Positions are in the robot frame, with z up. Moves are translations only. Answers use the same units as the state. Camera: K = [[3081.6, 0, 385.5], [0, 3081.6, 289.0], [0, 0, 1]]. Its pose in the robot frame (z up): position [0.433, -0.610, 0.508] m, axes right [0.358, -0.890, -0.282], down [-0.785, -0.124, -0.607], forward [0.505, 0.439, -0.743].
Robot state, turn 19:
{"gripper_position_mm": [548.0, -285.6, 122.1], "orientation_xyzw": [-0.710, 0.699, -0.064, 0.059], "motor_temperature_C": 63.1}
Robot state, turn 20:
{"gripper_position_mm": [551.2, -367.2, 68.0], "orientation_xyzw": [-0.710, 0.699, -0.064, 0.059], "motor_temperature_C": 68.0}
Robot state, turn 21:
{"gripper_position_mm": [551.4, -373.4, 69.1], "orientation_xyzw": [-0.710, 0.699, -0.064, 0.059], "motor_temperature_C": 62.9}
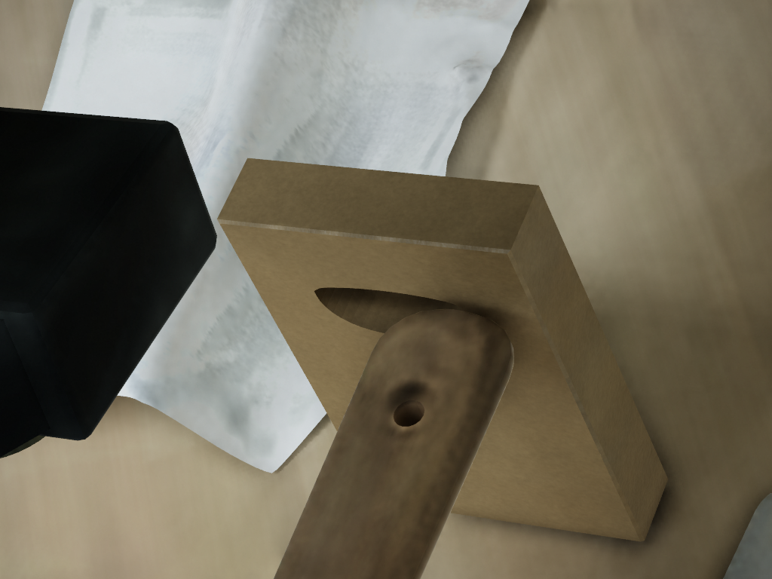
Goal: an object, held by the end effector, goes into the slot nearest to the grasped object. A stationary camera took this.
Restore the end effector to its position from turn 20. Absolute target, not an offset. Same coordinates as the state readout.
[551.2, -367.2, 68.0]
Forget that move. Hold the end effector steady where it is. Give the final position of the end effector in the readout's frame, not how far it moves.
[551.4, -373.4, 69.1]
